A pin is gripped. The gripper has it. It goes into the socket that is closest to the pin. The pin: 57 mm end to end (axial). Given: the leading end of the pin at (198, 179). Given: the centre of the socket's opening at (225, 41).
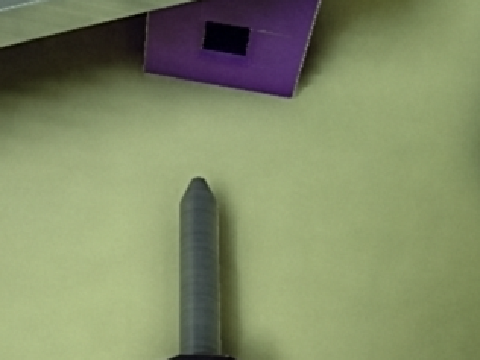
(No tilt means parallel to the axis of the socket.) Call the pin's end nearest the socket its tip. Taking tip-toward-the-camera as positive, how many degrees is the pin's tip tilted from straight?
-6 degrees
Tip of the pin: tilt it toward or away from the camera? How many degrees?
Toward, 6°
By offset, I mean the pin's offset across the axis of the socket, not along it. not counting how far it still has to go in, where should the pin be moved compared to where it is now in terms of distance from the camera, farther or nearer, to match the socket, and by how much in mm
nearer, 2.4 mm
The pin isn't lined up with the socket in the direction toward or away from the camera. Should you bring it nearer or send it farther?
Nearer
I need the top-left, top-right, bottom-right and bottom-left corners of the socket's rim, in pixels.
(204, 23), (249, 30), (245, 59), (201, 52)
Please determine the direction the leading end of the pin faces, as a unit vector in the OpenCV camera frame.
[0.02, -0.88, 0.48]
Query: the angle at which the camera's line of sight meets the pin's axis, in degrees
53
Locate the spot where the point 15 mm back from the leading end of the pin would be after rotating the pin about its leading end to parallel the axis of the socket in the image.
(178, 280)
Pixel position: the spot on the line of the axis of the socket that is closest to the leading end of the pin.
(199, 170)
